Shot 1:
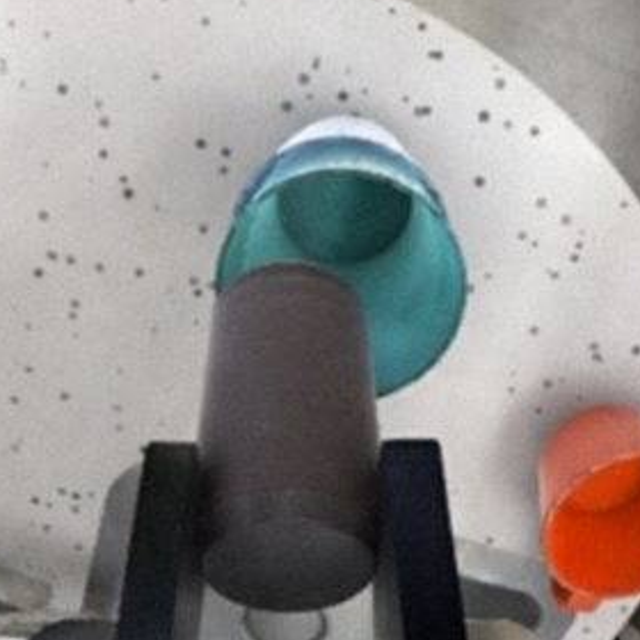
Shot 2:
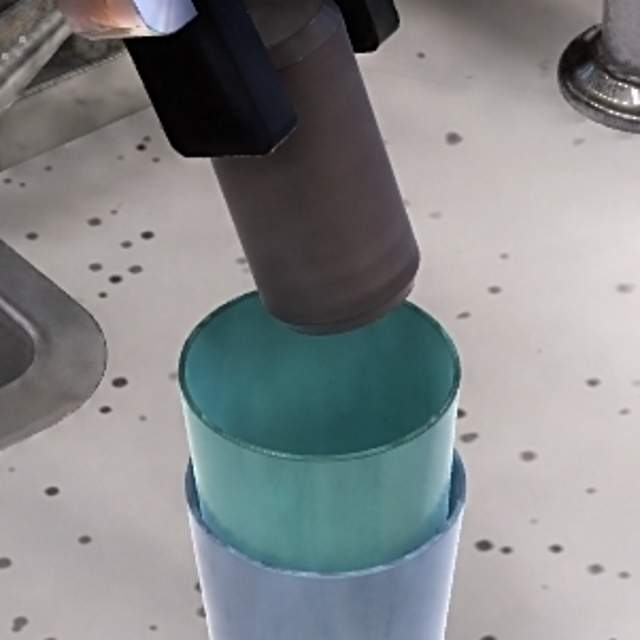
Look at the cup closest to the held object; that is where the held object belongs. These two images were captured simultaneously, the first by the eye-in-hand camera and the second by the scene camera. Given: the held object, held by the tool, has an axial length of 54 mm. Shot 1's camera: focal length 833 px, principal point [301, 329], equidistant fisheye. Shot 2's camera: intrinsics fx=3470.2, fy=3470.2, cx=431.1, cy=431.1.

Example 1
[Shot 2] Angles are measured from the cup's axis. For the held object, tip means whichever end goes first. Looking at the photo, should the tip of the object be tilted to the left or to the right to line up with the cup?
To the left.
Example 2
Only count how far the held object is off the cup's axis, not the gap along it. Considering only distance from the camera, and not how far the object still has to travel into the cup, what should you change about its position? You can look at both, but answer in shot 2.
Move it closer to the camera
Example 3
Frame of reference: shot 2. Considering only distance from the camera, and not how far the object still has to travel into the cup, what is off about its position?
It is too far from the camera
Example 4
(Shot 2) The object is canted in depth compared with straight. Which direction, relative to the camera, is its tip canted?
Toward the camera
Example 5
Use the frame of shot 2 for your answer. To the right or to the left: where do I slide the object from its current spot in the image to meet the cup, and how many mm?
To the left, 4.6 mm
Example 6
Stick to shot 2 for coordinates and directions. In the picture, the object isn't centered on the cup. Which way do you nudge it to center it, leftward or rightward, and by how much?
Leftward, 4.6 mm
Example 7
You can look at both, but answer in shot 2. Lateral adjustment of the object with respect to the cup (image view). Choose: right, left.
Left
